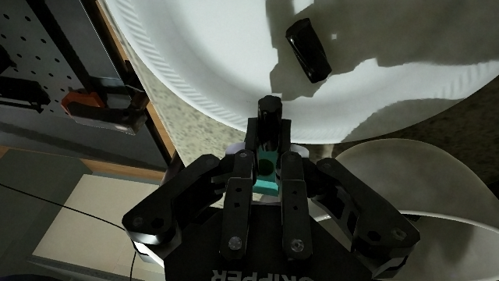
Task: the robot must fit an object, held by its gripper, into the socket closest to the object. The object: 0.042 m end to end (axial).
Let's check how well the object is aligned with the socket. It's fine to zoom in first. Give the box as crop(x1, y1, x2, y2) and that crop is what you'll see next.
crop(180, 80, 330, 230)
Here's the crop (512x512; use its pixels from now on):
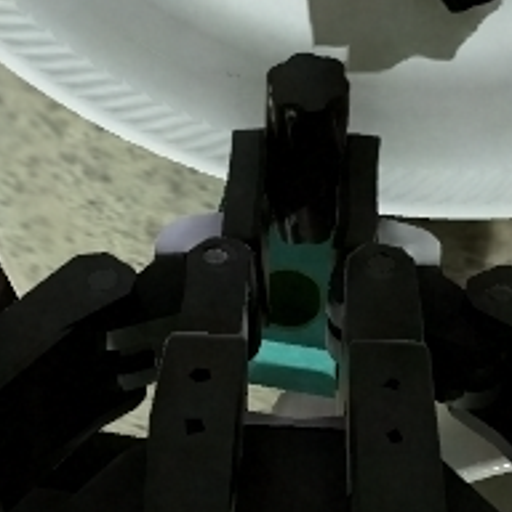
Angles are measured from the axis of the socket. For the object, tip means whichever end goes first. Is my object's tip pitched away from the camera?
No.
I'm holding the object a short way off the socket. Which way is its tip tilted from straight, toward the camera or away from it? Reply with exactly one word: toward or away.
toward
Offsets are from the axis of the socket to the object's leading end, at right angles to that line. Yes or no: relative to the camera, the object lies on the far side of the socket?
No
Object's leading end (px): (303, 221)
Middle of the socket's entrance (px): (288, 297)
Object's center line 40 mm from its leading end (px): (302, 84)
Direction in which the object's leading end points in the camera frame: [0.06, 0.65, 0.75]
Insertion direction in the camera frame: [0.07, 0.60, 0.79]
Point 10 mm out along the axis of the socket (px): (286, 276)
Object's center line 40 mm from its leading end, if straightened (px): (300, 93)
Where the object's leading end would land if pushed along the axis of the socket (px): (305, 310)
